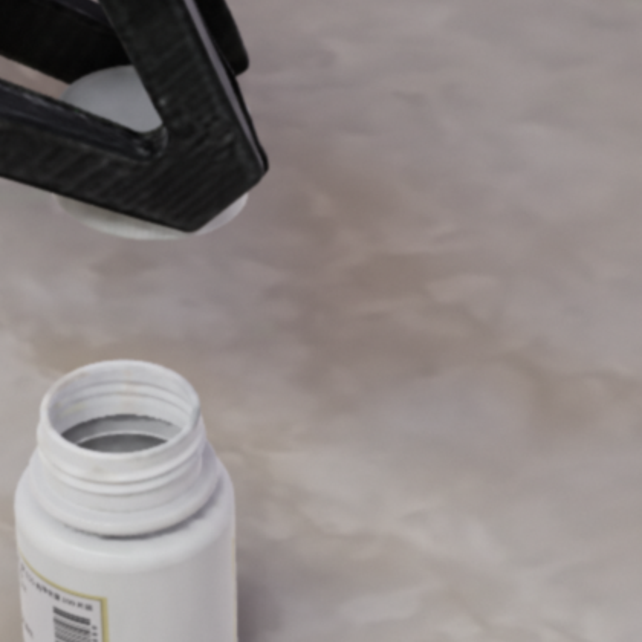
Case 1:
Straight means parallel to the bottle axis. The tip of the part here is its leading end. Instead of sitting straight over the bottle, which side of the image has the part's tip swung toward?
Left
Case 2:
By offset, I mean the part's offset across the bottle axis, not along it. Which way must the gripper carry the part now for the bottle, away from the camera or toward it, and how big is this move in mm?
Toward the camera, 1.9 mm.
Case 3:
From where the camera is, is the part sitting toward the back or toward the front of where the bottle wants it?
back
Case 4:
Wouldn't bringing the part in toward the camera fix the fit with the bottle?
Yes
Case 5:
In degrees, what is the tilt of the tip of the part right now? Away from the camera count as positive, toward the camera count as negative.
-2°
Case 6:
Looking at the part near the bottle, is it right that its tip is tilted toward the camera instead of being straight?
Yes
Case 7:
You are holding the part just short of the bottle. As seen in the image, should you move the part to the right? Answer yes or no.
No
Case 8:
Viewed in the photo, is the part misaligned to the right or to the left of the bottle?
Right
